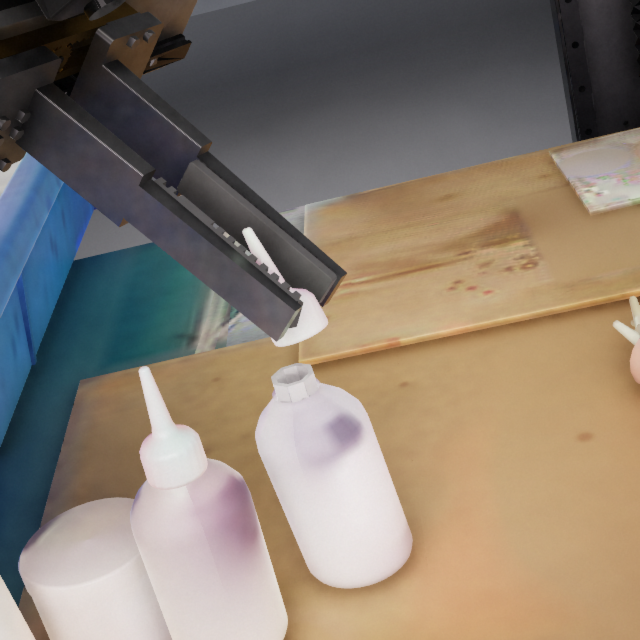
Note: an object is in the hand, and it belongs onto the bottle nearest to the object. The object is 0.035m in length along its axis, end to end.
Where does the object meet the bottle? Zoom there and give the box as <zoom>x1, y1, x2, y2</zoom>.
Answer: <zoom>220, 160, 450, 390</zoom>
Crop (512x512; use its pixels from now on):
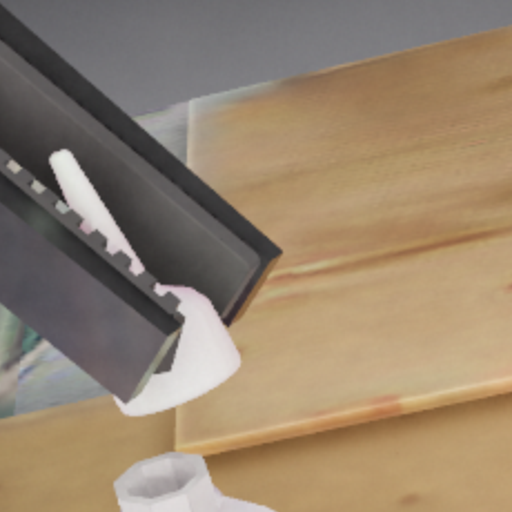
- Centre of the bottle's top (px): (160, 477)
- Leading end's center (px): (184, 389)
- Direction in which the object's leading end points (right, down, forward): [0.43, 0.85, 0.31]
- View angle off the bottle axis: 62.3°
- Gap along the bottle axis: 8.7 mm
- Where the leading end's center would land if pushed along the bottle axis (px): (200, 447)
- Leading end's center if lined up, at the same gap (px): (143, 418)
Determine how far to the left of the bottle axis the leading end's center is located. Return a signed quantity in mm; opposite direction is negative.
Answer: -5.9
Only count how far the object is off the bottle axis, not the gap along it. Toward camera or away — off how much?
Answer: 4.8 mm away from the camera.
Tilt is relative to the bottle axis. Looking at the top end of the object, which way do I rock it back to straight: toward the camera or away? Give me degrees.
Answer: Toward the camera, 7.8°
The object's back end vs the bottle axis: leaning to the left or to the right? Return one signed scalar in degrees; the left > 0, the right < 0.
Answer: 11.2
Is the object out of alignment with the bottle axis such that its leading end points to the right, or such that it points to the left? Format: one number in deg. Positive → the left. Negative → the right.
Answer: -11.2
